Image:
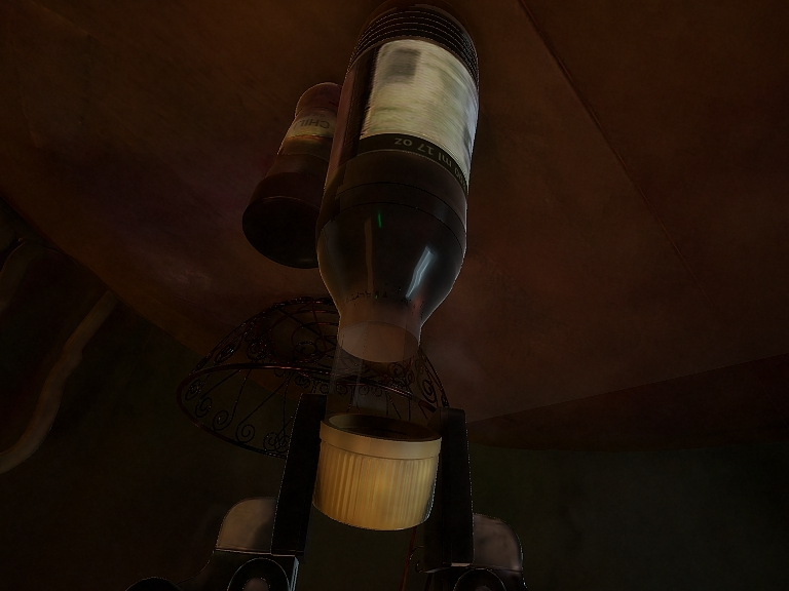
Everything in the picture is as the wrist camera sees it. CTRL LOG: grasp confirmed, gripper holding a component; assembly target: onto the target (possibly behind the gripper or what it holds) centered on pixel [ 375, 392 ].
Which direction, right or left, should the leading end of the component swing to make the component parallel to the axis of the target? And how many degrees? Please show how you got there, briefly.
Leading end at (381, 425)
20 mm back along its center line: (370, 502)
If it were straight, that would be at (372, 507)
The difference has a component of 2.2 px left
At about 3.95 px/mm, that's 2.2 / 3.95 = 0.6 mm
Its back end leans asin(0.6 / 20) = 2° that way, so its leading end points right
Final answer: left, 2°

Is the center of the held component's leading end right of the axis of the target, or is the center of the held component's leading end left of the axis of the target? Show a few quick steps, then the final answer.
Leading end at (381, 425), target at (375, 392)
Gap along the axis ≈ 9.1 mm
Pushed straight on, it lands at (384, 393)
Its miss has a component of 9.1 px right
Scale that way ≈ 3.51 px/mm
Offset = 9.1 / 3.51 = 2.6 mm
Final answer: right

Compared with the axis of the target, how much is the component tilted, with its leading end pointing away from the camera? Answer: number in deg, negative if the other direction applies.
-29
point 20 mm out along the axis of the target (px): (366, 466)
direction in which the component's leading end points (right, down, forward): [0.14, -0.98, 0.14]
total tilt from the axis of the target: 29°
